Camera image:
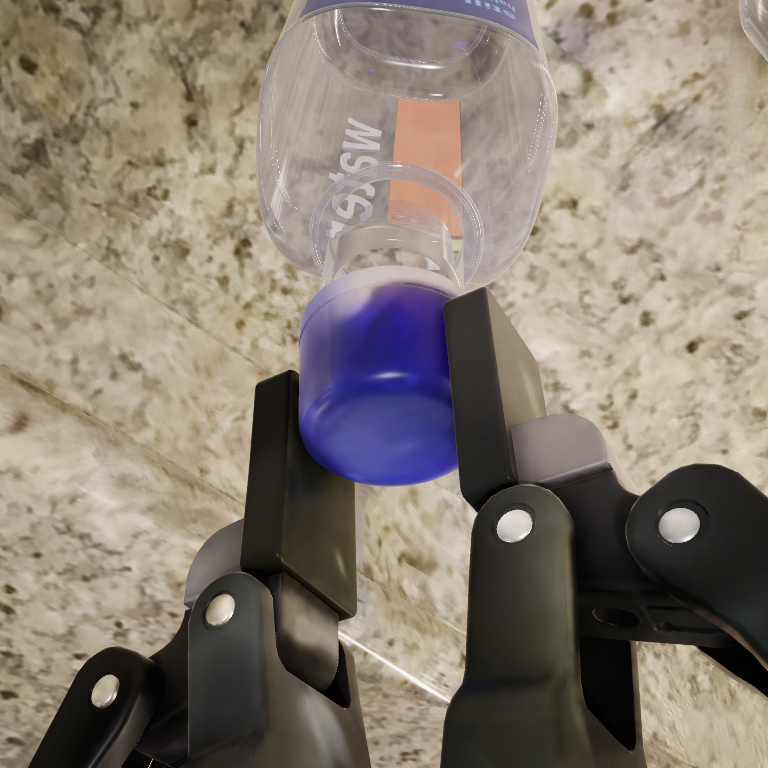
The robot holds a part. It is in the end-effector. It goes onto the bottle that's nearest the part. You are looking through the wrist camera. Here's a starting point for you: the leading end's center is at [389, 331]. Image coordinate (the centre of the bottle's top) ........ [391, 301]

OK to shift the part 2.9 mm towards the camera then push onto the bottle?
Not yet. Tilt the part's back end 5.6 degrees left and 8.6 degrees towards the camera, pivoting on its leading end. Then make that move, and slide it straight on.
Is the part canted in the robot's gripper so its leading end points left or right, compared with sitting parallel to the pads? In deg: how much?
0.2 degrees left
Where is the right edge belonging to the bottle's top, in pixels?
[465, 306]
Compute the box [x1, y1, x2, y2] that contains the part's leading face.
[299, 263, 478, 389]
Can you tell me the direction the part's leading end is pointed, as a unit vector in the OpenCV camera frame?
[-0.04, -0.76, 0.65]
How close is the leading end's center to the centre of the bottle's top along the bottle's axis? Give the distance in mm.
4.8 mm
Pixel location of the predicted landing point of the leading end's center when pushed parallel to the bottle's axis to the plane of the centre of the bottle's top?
[390, 314]
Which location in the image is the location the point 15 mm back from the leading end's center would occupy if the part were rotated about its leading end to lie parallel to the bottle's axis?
[385, 388]
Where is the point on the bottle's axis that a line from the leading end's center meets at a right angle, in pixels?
[390, 317]
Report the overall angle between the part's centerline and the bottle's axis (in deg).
10.3
